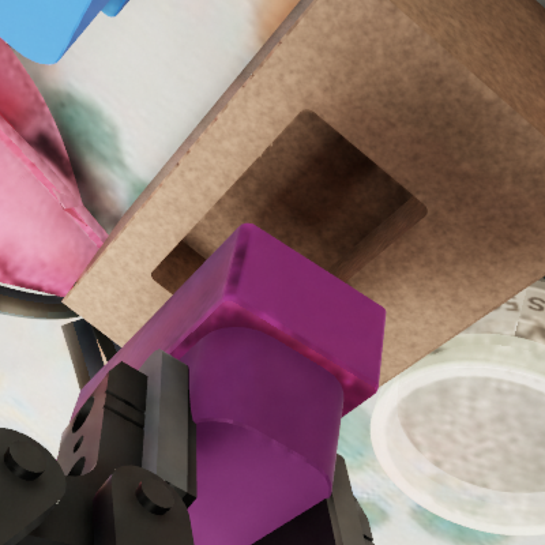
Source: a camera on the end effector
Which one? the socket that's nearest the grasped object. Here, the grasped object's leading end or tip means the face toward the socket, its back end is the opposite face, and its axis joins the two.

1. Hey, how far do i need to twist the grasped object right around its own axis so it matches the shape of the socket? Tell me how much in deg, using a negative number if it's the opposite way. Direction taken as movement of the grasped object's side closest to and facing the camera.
-0.5

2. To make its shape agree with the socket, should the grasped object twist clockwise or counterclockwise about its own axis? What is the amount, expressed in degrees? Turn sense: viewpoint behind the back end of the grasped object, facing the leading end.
0.5° counterclockwise

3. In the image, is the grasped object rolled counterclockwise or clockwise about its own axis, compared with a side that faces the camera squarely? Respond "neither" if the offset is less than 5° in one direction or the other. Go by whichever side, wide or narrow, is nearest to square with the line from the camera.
clockwise

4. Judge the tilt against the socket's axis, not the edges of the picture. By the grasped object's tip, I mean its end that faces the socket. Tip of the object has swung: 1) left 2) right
1

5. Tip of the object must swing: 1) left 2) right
2

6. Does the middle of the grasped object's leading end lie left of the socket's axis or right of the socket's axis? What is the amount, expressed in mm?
0.3 mm right

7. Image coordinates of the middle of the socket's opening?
(276, 246)

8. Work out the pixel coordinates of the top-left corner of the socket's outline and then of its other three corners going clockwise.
(306, 105), (431, 210), (253, 357), (148, 275)

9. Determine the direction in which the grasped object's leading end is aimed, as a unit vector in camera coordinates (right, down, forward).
[0.20, -0.73, 0.65]

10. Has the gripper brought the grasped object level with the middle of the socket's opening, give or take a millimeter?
no

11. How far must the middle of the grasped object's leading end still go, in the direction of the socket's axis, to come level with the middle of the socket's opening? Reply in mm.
35.6 mm

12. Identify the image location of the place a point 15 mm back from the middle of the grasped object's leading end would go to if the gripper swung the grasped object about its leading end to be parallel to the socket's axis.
(191, 409)

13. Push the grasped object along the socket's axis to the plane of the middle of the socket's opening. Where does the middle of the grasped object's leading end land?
(278, 246)

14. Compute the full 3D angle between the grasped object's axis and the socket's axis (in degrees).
10.8
